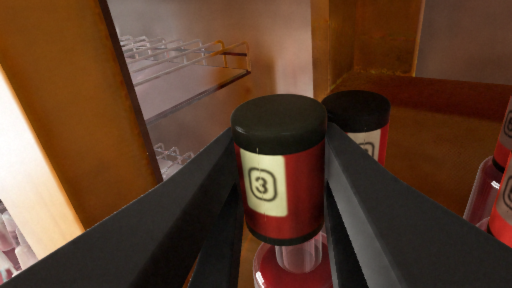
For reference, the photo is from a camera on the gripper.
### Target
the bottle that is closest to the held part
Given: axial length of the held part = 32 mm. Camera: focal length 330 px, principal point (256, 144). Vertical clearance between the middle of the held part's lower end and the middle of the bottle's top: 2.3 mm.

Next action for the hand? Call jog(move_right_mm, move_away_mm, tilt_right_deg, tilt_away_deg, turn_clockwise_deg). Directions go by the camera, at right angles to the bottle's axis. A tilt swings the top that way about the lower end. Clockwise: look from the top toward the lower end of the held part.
jog(3.2, -1.5, -1, -1, 0)
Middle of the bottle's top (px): (297, 225)
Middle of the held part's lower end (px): (284, 216)
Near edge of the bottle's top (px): (298, 244)
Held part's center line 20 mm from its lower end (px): (280, 154)
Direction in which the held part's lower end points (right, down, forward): [0.09, 0.87, 0.49]
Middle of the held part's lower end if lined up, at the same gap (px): (296, 219)
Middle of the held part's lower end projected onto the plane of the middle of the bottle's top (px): (285, 222)
